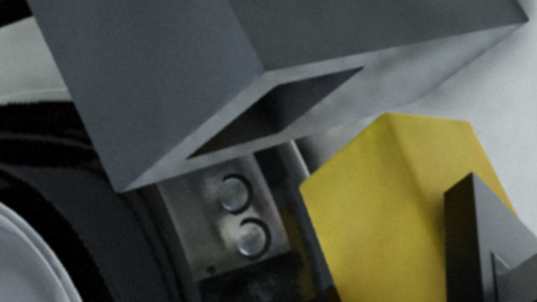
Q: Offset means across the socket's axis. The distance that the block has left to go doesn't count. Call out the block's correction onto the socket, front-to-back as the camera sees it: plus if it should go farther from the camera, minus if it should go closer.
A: -10.8 mm
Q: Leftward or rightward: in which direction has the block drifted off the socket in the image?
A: Rightward
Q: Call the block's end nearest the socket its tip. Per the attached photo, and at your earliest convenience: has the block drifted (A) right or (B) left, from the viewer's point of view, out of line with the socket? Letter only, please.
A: A
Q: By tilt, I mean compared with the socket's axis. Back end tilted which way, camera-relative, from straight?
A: Toward the camera.
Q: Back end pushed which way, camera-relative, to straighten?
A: Away from the camera.
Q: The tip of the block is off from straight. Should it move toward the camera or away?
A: toward
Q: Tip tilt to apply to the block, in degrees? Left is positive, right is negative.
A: +6°
